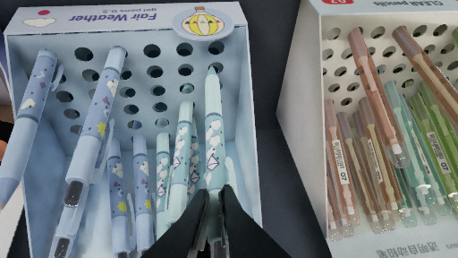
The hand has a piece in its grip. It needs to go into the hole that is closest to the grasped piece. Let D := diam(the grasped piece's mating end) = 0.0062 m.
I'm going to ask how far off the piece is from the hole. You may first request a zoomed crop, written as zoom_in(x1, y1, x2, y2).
zoom_in(160, 40, 260, 140)
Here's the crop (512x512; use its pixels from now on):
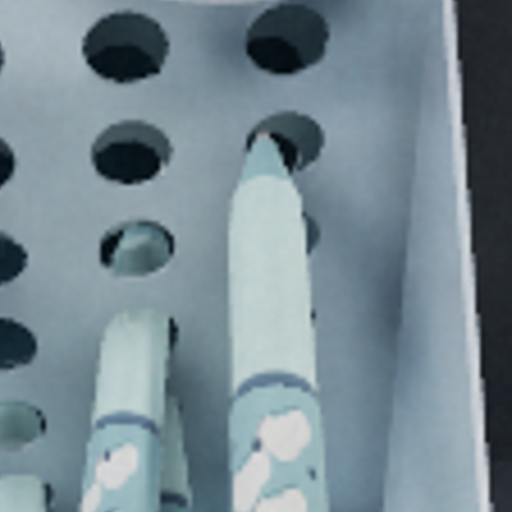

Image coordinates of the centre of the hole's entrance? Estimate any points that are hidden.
(285, 145)

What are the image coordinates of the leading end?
(263, 138)

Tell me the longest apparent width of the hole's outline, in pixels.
81 px

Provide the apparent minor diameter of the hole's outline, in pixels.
66 px

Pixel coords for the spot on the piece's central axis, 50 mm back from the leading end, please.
(275, 400)

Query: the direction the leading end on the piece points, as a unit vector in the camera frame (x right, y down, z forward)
[-0.07, -0.76, 0.65]

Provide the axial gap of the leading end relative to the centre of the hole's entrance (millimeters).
2.8 mm

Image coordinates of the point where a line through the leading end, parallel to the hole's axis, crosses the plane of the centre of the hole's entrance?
(260, 127)

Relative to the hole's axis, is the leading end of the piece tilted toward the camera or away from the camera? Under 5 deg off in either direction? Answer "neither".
neither

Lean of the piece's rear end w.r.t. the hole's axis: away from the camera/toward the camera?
Away

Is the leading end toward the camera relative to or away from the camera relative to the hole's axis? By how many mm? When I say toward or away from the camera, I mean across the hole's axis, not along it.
Toward, 4.3 mm

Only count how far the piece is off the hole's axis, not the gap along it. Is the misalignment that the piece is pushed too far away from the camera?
No

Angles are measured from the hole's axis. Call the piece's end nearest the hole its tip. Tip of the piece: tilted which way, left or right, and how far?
8° to the right
